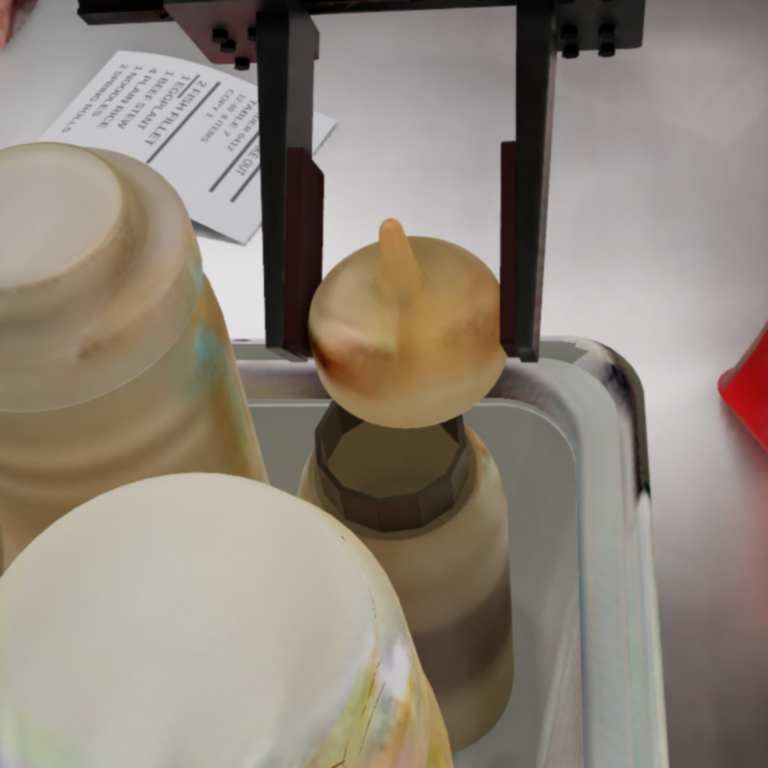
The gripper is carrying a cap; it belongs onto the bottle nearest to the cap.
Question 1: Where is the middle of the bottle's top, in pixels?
(389, 437)
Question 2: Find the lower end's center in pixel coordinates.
(412, 349)
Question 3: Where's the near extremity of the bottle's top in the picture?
(398, 502)
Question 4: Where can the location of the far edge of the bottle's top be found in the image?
(382, 377)
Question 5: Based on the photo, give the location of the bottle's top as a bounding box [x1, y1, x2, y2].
[314, 376, 466, 502]
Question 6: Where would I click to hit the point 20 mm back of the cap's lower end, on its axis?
(401, 292)
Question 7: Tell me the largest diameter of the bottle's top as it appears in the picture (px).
152
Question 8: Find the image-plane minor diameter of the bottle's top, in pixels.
124
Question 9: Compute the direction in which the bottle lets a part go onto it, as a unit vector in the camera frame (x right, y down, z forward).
[0.09, 0.60, 0.79]
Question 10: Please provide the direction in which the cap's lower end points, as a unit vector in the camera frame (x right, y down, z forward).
[0.12, 0.57, 0.81]
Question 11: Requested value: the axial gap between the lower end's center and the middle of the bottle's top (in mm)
32.2
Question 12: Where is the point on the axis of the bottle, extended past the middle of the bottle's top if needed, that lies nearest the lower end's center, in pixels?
(376, 353)
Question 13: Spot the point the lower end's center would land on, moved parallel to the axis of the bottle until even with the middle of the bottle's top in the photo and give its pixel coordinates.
(422, 433)
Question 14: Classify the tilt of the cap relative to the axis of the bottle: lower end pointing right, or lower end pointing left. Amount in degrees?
2° right
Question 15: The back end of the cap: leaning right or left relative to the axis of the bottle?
left
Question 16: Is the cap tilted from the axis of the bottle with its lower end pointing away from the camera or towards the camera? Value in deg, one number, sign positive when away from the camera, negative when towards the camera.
2
